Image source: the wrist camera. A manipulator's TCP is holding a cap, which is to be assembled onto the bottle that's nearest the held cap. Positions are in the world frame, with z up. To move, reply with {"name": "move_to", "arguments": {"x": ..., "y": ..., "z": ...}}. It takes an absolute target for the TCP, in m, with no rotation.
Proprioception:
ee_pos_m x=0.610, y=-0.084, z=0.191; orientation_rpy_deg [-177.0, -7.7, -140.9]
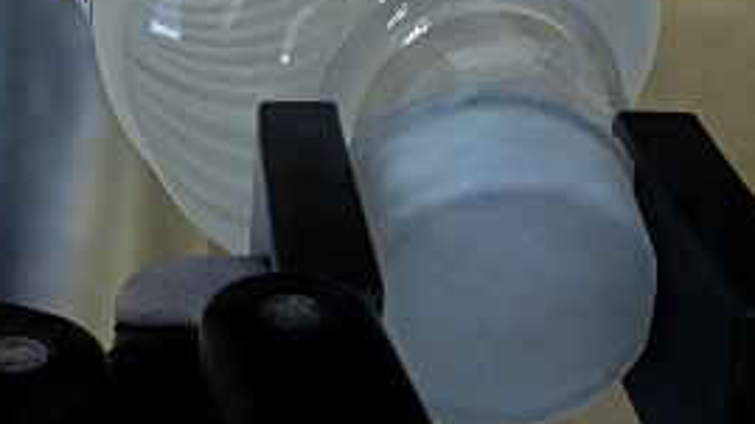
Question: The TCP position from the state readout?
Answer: x=0.610, y=-0.084, z=0.191
